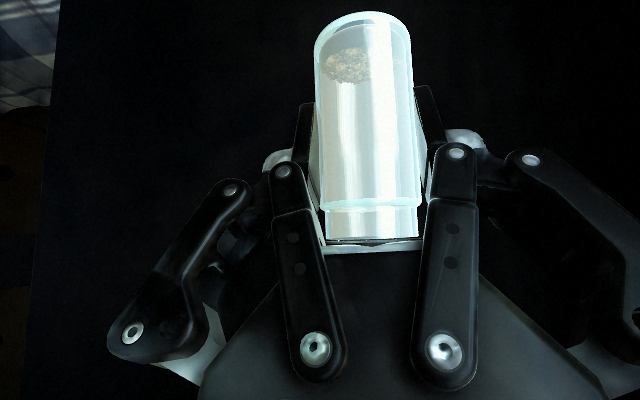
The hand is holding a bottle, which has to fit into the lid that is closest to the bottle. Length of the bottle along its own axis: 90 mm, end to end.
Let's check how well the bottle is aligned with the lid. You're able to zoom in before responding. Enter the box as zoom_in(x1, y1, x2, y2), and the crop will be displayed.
zoom_in(230, 0, 540, 310)
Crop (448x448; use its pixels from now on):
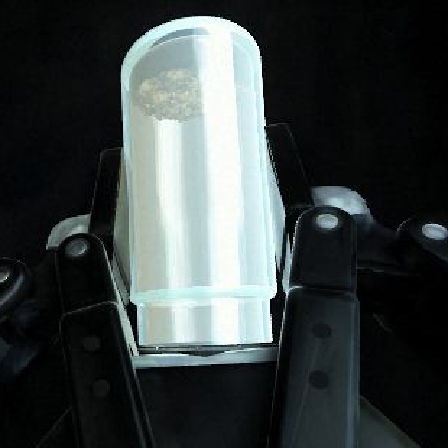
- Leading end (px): (203, 343)
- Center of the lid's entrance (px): (210, 346)
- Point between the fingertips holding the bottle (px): (192, 161)
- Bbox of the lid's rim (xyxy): [142, 344, 282, 349]
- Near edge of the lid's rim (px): (211, 348)
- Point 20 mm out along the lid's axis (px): (206, 280)
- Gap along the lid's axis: 1.1 mm
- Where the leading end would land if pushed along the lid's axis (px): (204, 347)

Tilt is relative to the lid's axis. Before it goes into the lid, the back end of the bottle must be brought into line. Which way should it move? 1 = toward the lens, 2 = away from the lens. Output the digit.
2
